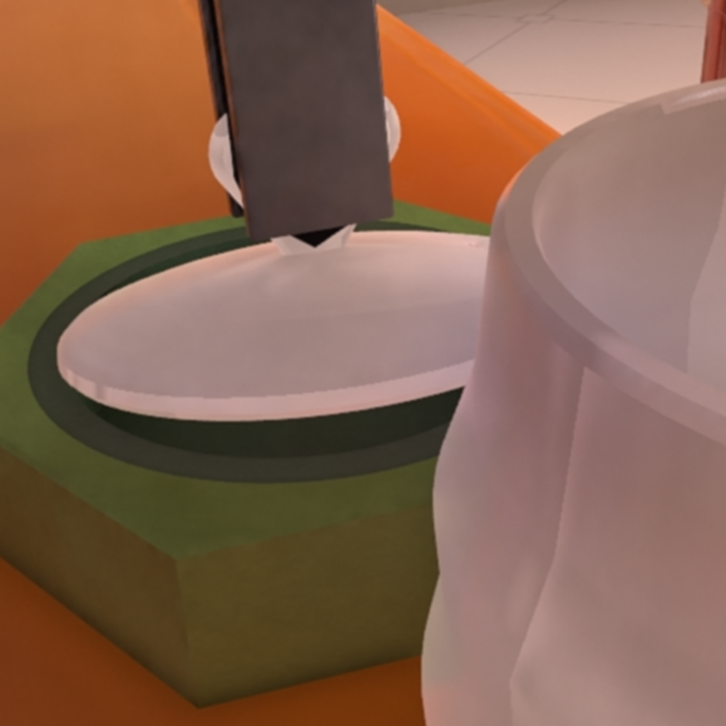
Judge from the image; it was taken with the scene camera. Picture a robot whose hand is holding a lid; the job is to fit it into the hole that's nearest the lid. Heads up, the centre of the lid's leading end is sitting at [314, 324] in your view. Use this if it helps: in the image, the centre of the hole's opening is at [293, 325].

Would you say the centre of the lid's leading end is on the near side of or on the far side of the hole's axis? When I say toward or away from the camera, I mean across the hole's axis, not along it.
near side
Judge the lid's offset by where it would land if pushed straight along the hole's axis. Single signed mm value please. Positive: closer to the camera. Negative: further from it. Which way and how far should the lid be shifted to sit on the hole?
-17.6
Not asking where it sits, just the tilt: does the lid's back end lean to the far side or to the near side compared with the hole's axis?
far side
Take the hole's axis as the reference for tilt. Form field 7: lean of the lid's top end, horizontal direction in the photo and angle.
Left, 3°
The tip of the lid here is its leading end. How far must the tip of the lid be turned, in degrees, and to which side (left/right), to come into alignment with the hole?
3 degrees, left
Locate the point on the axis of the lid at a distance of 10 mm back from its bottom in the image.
[306, 258]
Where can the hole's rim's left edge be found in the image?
[65, 343]
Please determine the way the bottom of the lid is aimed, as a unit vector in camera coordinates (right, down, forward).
[0.15, 0.94, 0.29]
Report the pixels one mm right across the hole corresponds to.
6.1
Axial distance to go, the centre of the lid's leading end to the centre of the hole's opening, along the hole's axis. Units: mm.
9.2 mm
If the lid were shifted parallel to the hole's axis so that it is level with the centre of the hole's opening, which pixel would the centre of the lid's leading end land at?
[318, 378]
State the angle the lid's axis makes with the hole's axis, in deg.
12
